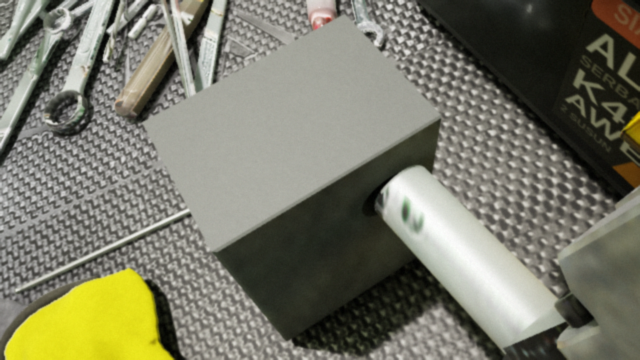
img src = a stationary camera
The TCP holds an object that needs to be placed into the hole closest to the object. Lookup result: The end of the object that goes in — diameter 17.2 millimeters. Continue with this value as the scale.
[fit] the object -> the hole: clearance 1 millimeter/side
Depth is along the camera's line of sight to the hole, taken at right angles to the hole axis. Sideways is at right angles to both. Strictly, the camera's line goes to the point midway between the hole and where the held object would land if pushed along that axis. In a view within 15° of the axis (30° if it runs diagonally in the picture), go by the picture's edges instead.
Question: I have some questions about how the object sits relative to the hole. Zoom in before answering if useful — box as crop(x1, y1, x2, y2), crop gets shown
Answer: crop(280, 40, 600, 360)
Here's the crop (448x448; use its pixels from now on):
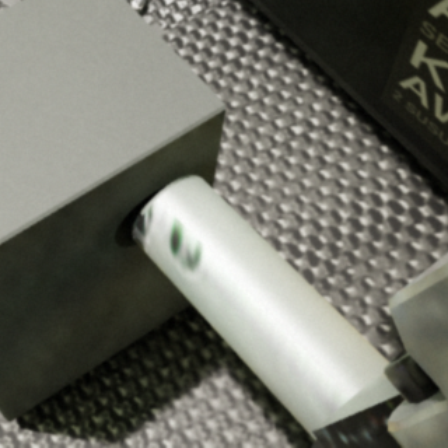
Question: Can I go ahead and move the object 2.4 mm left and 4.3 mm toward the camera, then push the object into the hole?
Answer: Not yet. That move goes the wrong way. Swing the object's rear end 4° left and 3° toward the camera, pivoting on its leading end. Shift the object 2.4 mm left and 4.3 mm away from the camera. Then slide it straight in.
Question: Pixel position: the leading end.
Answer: (165, 206)
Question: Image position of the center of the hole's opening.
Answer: (155, 214)
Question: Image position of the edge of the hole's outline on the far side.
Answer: (166, 227)
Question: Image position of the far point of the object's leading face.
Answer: (173, 217)
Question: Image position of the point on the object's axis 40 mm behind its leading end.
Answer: (325, 373)
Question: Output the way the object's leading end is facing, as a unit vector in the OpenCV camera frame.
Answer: [-0.59, -0.68, 0.43]
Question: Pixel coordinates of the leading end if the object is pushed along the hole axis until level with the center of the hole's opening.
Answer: (160, 200)
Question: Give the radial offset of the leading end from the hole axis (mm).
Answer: 5.0 mm
